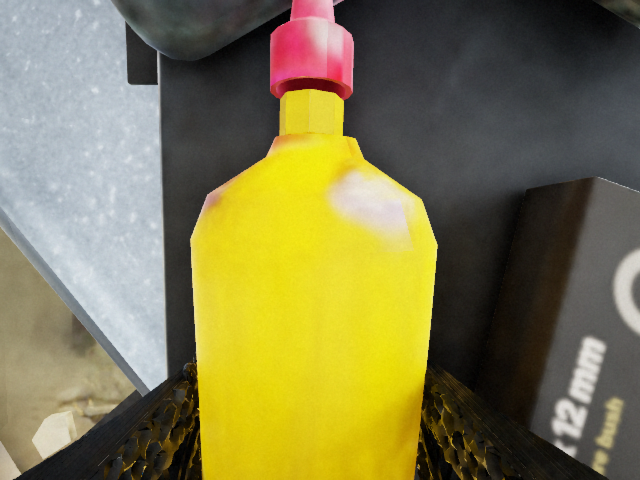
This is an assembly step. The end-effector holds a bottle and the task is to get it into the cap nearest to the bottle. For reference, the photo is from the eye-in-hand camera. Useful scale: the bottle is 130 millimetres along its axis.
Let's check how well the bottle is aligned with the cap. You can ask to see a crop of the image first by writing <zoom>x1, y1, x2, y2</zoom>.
<zoom>140, 0, 460, 320</zoom>
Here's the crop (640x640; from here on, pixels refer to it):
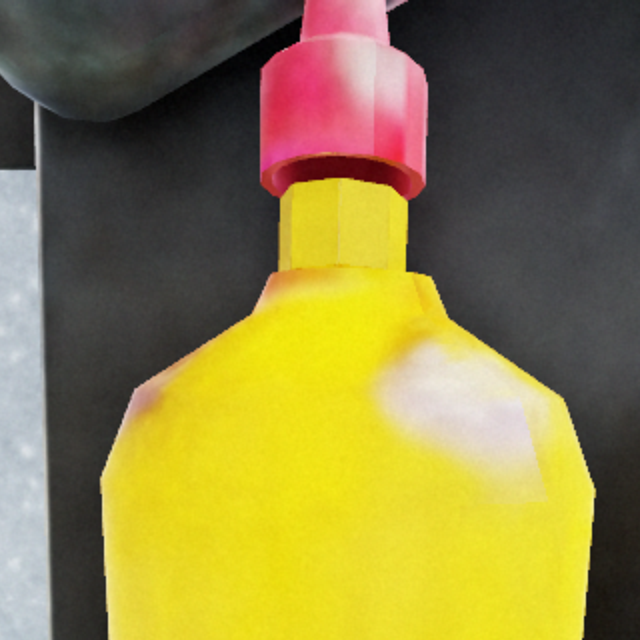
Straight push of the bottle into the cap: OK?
Yes. It's lined up and straight, so guide it straight in.
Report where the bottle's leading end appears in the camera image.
x=343, y=200
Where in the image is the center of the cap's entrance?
x=342, y=183
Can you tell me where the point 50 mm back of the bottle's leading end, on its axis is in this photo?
x=333, y=601
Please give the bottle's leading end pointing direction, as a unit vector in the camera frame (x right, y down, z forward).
[0.03, -0.99, -0.13]
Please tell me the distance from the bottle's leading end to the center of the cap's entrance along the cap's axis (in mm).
2.2 mm
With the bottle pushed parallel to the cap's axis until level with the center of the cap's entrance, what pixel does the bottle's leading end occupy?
x=344, y=181
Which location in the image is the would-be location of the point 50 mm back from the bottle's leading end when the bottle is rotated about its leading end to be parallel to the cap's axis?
x=330, y=602
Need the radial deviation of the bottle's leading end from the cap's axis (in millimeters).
0.7 mm
